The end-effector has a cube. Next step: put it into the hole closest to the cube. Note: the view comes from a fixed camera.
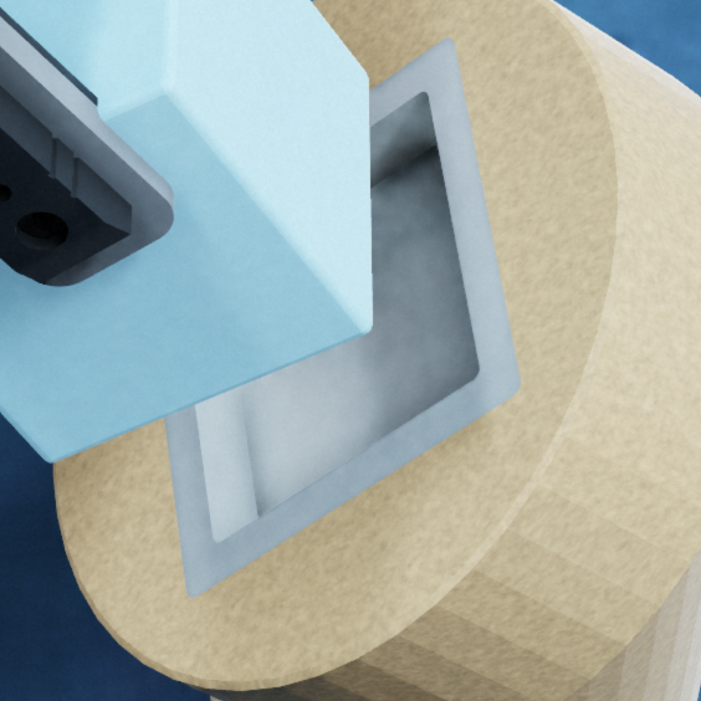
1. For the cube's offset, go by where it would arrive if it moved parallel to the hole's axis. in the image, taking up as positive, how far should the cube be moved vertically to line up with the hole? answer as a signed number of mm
+1.4 mm
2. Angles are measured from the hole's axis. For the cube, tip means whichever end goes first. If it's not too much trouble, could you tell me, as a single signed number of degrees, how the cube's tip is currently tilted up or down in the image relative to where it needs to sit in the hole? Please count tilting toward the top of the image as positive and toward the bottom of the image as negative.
-17°
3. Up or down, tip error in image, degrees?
Down 17°
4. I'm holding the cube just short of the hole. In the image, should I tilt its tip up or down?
Up
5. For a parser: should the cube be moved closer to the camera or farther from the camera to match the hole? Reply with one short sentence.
It should be moved farther from the camera.
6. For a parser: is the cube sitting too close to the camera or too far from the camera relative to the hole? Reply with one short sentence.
It is too close to the camera.
